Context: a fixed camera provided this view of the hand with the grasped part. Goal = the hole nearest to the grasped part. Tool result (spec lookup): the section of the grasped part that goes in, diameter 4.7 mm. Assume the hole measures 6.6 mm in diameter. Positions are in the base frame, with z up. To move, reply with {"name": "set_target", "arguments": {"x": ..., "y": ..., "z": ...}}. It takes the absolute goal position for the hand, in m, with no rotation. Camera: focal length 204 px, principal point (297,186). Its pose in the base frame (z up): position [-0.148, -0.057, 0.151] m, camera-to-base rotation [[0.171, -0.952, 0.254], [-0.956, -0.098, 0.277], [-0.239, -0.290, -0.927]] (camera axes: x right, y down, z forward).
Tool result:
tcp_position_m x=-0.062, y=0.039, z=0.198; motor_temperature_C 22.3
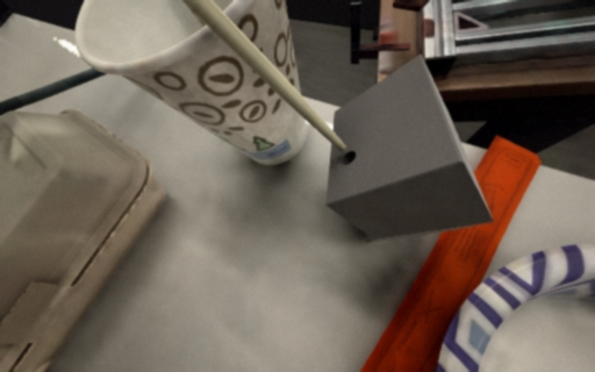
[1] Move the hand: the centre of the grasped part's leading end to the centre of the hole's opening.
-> {"name": "set_target", "arguments": {"x": -0.066, "y": 0.037, "z": 0.198}}
